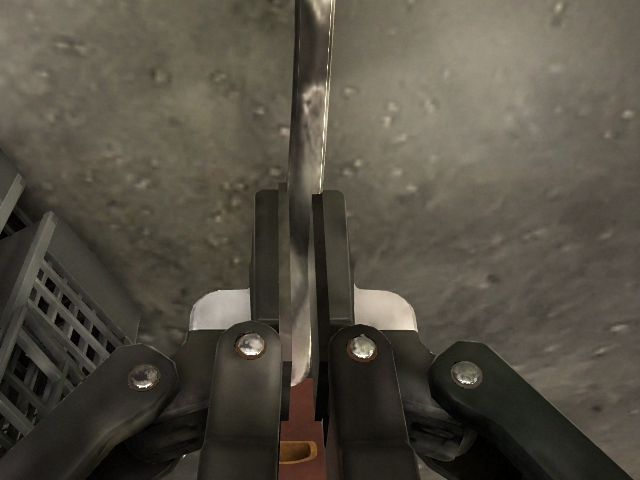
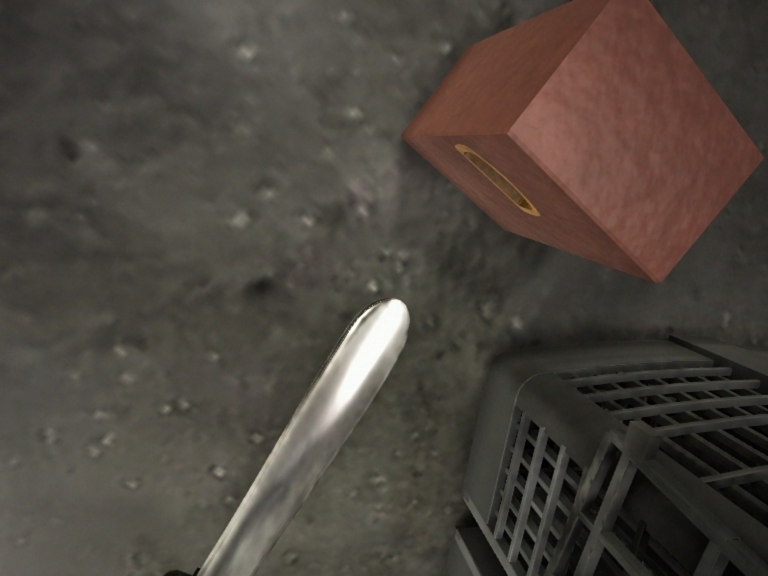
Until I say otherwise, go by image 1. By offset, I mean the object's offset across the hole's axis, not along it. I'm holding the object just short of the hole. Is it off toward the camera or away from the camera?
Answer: It's off away from the camera.

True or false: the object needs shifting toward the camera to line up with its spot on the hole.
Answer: True

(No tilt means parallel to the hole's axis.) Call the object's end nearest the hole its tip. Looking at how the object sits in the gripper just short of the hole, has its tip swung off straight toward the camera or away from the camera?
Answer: Its tip has swung 12° away from the camera.

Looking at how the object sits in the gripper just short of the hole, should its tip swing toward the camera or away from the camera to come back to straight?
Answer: Its tip should swing 12° toward the camera.
